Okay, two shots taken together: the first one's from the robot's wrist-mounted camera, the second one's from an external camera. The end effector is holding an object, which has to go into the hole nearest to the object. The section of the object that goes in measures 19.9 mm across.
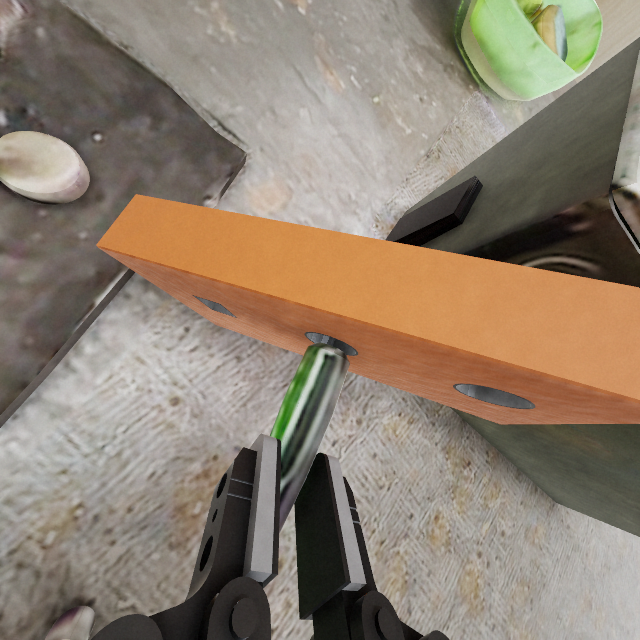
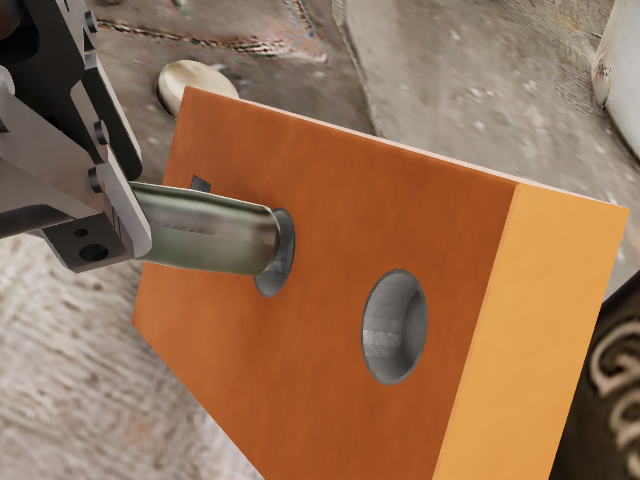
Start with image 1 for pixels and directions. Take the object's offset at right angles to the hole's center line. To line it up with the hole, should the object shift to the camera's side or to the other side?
the other side

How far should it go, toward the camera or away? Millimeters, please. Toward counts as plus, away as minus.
-3 mm

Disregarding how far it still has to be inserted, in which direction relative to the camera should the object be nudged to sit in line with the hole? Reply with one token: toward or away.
away

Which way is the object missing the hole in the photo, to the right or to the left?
It's missing it to the right.

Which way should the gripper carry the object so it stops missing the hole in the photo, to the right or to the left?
It should carry it to the left.
